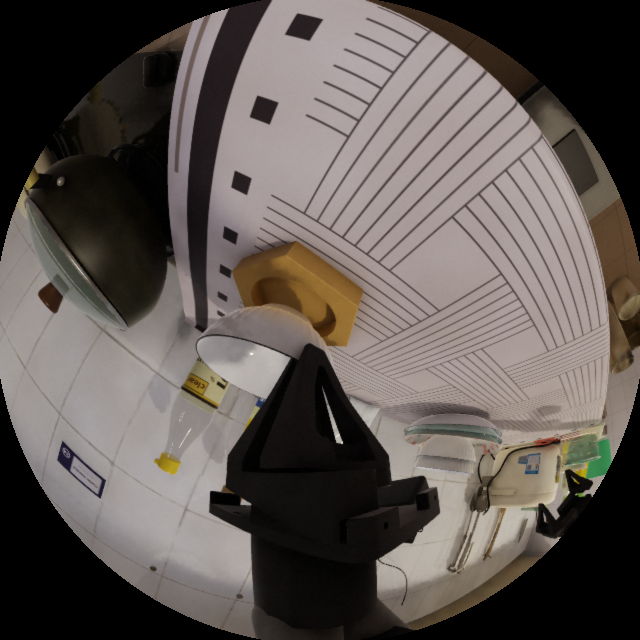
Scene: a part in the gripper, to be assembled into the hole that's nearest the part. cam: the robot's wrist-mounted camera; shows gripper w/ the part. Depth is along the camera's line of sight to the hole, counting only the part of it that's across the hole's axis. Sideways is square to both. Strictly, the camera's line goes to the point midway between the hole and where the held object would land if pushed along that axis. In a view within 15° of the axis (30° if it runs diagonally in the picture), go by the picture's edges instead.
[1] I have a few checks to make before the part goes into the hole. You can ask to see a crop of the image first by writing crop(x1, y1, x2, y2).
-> crop(170, 240, 370, 440)
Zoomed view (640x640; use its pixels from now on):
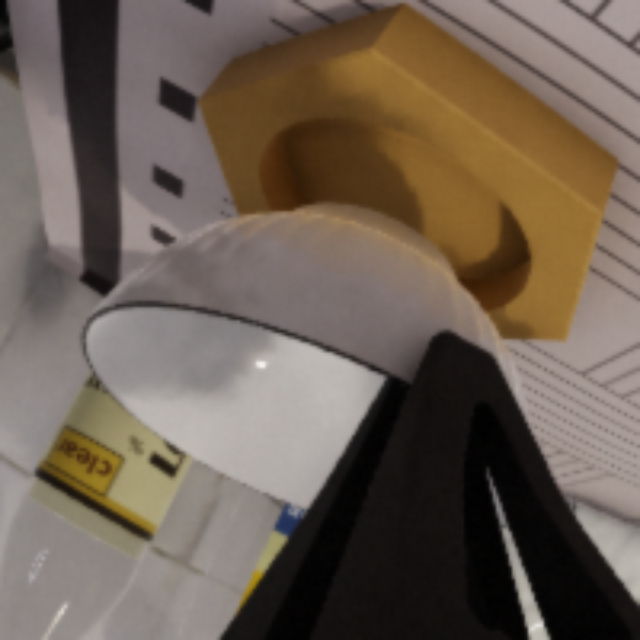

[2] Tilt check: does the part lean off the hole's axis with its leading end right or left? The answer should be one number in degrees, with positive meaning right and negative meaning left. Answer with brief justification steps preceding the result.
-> Leading end at x=364, y=270
50 mm back along its center line: x=302, y=428
If it were straight, that would be at x=285, y=427
The difference has a component of 15.2 px right
At about 4.03 px/mm, that's 15.2 / 4.03 = 3.8 mm
Its back end leans asin(3.8 / 50) = 4° that way, so its leading end points left
Answer: -4

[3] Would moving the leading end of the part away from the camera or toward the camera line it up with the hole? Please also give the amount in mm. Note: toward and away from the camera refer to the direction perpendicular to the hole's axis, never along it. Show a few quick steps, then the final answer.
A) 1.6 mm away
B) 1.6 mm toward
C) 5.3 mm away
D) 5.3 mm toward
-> Leading end at x=364, y=270, hole at x=389, y=228
Gap along the axis ≈ 12.5 mm
Pushed straight in, it lands at x=381, y=236
Its miss has a component of 9.6 px away from the camera
Scale that way ≈ 1.81 px/mm
Offset = 9.6 / 1.81 = 5.3 mm
Answer: D

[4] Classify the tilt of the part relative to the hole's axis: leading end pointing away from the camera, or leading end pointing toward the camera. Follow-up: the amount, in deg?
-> away, 5 degrees
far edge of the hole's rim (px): x=358, y=287
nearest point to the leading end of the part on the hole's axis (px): x=371, y=263
